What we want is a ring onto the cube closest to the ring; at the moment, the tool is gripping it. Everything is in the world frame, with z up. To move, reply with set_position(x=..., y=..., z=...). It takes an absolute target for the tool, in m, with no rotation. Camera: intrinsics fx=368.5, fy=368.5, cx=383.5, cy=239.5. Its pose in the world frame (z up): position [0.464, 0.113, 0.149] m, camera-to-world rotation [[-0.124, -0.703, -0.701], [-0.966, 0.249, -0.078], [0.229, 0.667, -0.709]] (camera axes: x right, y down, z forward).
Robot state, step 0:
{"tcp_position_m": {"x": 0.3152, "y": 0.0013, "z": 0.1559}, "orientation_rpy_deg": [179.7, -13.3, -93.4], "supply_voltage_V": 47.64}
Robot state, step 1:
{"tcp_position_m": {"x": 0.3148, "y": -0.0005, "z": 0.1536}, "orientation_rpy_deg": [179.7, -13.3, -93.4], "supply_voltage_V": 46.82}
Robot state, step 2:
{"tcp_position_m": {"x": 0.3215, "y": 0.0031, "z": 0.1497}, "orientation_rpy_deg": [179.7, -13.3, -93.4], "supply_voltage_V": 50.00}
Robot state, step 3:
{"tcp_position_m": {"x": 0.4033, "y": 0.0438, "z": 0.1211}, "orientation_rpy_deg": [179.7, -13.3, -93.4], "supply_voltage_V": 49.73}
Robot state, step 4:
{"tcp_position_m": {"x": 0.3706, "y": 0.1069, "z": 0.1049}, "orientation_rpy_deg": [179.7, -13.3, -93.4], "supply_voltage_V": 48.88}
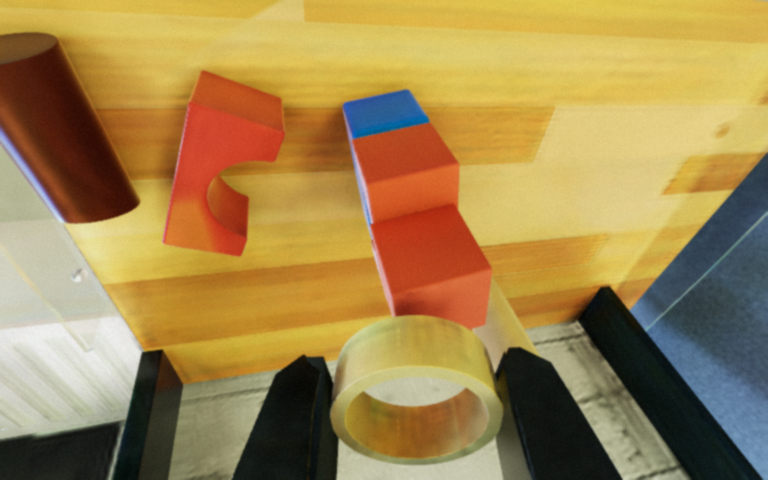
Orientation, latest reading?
[179.7, -13.3, -93.4]

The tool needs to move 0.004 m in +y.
set_position(x=0.3706, y=0.1109, z=0.1049)

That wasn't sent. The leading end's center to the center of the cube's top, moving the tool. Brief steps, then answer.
Now at {"x": 0.3706, "y": 0.1069, "z": 0.1049}
Move by {"x": -0.0003, "y": -0.0140, "z": -0.0144}
x: 0.3706 - 0.0003 = 0.3703
y: 0.1069 - 0.0140 = 0.0929
z: 0.1049 - 0.0144 = 0.0905
=> set_position(x=0.3703, y=0.0929, z=0.0905)
